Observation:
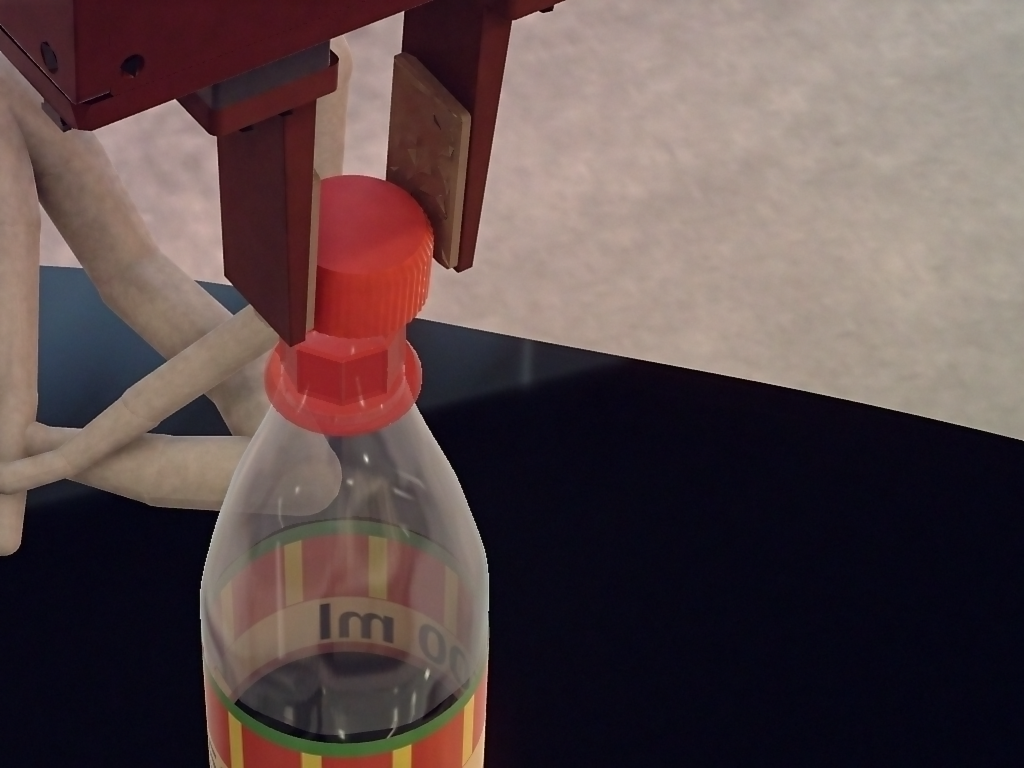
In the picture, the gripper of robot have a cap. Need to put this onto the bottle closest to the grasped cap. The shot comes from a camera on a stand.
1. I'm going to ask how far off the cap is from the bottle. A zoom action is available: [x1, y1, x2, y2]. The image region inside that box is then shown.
[240, 170, 490, 420]
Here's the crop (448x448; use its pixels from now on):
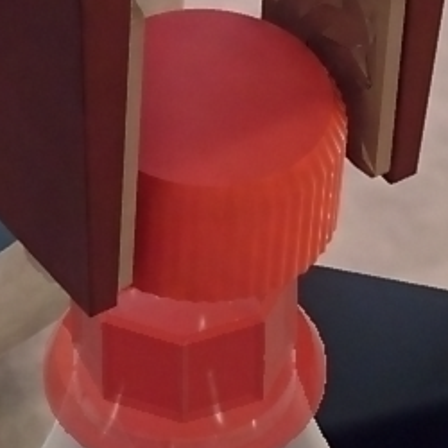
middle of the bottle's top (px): (183, 264)
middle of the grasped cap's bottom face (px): (200, 201)
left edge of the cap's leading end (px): (59, 197)
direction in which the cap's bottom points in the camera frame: [-0.08, 0.68, 0.73]
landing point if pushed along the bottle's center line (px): (200, 279)
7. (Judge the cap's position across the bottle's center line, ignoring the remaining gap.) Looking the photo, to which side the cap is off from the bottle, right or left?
Right
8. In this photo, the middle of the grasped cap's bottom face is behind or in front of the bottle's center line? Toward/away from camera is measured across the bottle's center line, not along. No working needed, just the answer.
in front
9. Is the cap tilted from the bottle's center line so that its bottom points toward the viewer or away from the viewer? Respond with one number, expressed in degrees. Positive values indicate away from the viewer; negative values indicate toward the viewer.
1.5
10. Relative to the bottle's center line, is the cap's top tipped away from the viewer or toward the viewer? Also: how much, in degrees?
toward, 1.5 deg
